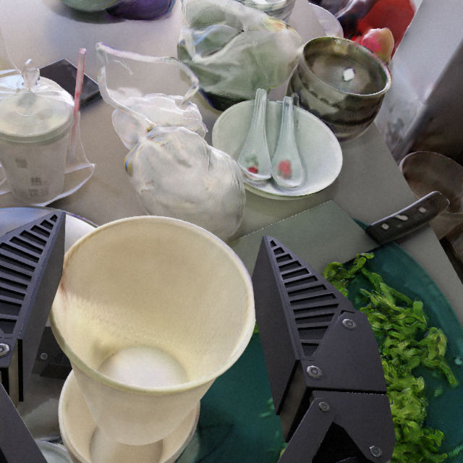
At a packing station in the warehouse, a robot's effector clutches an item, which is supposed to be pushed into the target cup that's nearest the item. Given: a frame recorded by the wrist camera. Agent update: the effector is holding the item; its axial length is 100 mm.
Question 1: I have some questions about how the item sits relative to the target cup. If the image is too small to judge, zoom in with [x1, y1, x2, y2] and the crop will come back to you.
[20, 183, 300, 463]
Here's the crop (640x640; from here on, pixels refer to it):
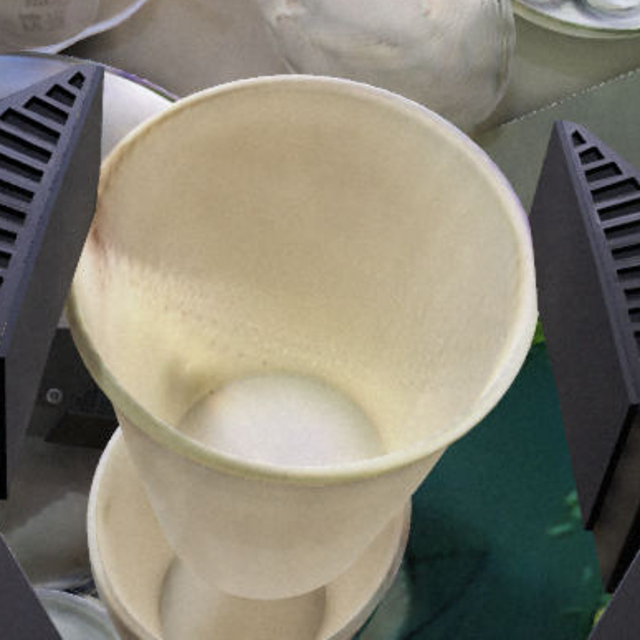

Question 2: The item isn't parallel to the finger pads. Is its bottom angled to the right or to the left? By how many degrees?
1 degree right

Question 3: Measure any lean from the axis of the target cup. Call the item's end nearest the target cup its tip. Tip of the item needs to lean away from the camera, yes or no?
Yes

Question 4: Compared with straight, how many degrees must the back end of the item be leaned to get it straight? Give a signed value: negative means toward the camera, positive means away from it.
-3°

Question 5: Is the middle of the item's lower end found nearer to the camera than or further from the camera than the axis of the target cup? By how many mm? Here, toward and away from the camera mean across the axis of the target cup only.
4.5 mm nearer

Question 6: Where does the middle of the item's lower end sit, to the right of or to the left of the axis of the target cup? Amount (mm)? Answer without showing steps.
3.9 mm right

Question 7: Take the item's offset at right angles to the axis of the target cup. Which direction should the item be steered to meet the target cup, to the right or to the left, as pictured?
It should be steered to the left.
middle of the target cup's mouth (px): [253, 500]
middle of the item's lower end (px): [272, 484]
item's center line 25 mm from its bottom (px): [280, 438]
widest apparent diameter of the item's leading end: 230 px
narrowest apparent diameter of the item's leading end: 218 px
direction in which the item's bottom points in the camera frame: [-0.20, 0.63, 0.75]
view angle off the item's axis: 22 degrees
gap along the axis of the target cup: 26.1 mm
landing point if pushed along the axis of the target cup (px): [267, 520]
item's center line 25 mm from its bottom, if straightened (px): [279, 444]
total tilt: 3 degrees
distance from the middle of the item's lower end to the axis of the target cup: 6.0 mm
